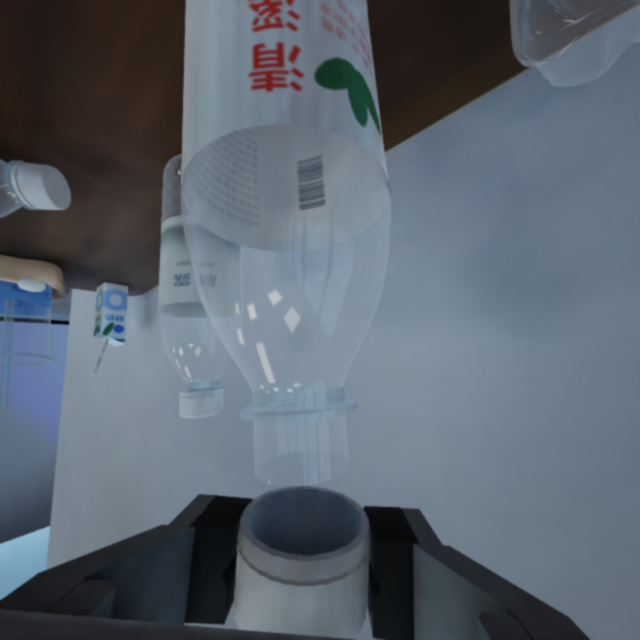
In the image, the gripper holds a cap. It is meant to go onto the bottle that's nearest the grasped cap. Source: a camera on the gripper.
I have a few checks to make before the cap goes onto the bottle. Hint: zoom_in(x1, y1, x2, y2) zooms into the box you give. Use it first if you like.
zoom_in(120, 300, 450, 630)
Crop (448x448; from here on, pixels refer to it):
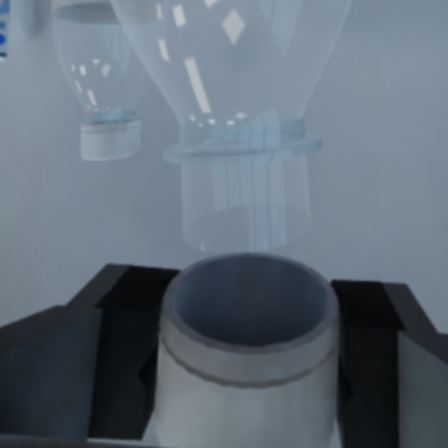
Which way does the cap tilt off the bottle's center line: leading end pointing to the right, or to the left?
Right
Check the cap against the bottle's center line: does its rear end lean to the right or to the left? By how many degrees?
7 degrees left
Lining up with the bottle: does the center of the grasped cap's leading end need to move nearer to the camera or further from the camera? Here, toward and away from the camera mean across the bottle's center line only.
Further
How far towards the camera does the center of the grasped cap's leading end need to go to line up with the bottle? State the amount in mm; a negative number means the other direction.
-7.9
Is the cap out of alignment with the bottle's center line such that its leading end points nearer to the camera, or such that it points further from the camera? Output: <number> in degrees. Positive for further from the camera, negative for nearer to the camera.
-1
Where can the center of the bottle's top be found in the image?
[244, 151]
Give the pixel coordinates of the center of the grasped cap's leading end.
[251, 291]
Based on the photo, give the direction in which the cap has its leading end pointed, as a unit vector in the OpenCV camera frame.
[0.05, -0.99, 0.16]
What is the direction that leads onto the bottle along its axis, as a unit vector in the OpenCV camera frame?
[-0.07, -0.98, 0.17]
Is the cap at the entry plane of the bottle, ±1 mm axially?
No
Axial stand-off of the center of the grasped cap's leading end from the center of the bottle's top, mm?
23.0 mm
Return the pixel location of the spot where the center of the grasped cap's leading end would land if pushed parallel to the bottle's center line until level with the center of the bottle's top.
[244, 158]
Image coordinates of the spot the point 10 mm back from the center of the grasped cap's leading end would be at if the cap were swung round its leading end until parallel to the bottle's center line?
[255, 354]
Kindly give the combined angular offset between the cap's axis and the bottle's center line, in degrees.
7
